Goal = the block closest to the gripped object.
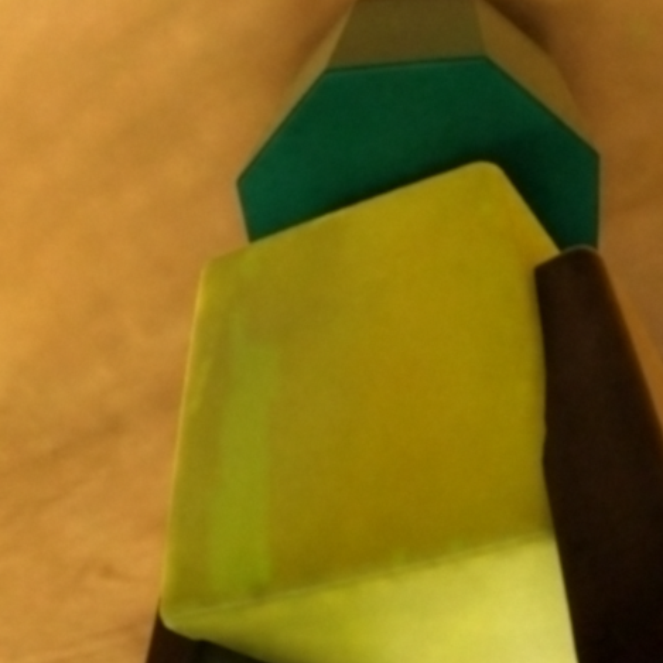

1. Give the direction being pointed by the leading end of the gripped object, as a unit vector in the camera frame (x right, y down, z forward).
[-0.08, -0.76, 0.64]

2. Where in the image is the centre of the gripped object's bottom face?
(421, 301)

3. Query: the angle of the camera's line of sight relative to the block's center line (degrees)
28 degrees

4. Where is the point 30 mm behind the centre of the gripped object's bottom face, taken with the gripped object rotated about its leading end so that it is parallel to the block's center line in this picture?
(415, 543)

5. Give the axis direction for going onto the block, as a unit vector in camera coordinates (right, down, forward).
[0.01, -0.59, 0.81]

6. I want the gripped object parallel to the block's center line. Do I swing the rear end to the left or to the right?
left

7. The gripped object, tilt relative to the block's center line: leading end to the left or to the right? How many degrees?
left, 6 degrees

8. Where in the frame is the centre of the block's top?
(422, 235)

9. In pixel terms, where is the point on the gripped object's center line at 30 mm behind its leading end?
(454, 595)

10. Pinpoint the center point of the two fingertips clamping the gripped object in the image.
(439, 411)

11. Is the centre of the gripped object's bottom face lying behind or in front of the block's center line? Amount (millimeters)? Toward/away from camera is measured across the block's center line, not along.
behind, 2 mm

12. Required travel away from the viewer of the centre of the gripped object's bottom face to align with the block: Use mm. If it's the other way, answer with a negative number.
-2

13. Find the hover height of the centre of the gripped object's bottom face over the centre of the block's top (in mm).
9 mm

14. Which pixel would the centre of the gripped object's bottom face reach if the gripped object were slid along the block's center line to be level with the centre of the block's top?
(423, 253)

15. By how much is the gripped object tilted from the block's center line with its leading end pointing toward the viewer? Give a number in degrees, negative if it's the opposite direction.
13

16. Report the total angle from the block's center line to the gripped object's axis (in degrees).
15 degrees
